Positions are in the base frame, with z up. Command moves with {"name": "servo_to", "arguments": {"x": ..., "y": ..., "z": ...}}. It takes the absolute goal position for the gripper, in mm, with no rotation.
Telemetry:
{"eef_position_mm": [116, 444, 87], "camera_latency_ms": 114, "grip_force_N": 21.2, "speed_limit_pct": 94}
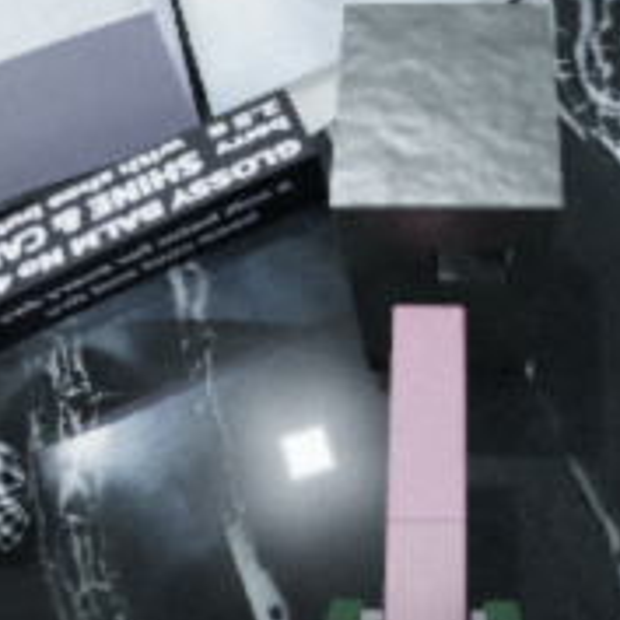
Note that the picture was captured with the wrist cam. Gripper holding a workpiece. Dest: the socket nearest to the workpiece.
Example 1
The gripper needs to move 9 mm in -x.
{"name": "servo_to", "arguments": {"x": 107, "y": 444, "z": 87}}
